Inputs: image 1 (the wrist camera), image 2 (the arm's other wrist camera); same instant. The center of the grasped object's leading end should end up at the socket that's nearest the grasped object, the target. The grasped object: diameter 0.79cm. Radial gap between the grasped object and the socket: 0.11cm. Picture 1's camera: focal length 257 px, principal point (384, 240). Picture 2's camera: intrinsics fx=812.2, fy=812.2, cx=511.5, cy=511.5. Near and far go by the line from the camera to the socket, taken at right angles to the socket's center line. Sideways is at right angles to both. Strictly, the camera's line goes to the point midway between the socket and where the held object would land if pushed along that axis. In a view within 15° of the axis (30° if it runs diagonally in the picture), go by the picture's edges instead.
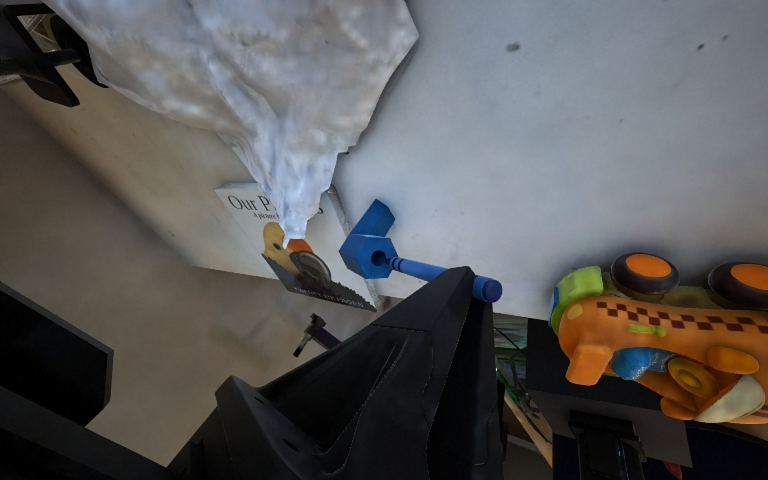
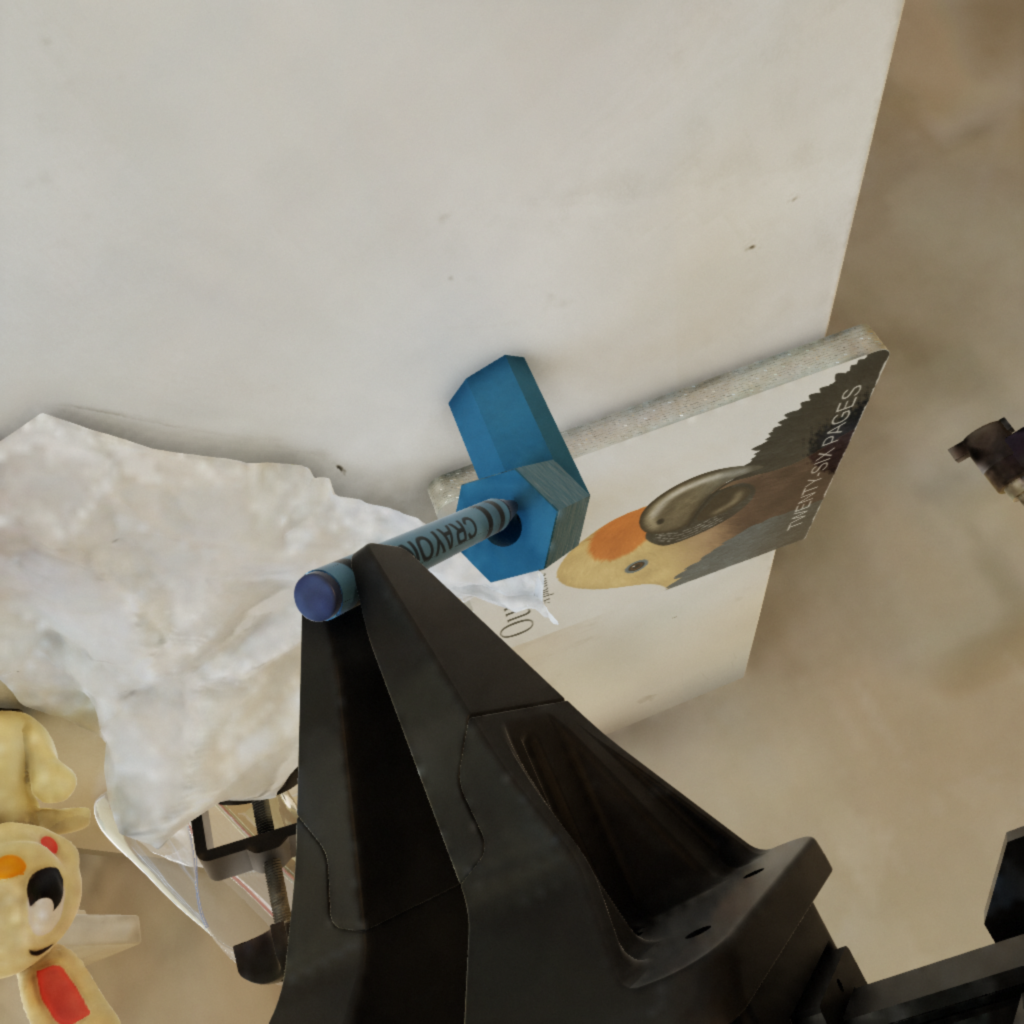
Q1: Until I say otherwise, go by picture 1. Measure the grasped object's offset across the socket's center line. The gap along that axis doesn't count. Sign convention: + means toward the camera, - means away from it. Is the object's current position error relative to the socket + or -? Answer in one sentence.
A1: The error is -.
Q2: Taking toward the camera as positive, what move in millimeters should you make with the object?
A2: 5.8 mm
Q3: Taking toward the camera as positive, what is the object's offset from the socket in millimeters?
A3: -5.8 mm
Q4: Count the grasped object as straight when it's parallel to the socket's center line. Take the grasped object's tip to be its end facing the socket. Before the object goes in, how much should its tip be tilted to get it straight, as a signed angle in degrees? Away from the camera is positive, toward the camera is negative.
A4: -3°
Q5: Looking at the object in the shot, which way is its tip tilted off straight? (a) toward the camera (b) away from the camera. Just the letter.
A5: b
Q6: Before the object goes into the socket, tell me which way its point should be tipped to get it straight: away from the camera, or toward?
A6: Toward
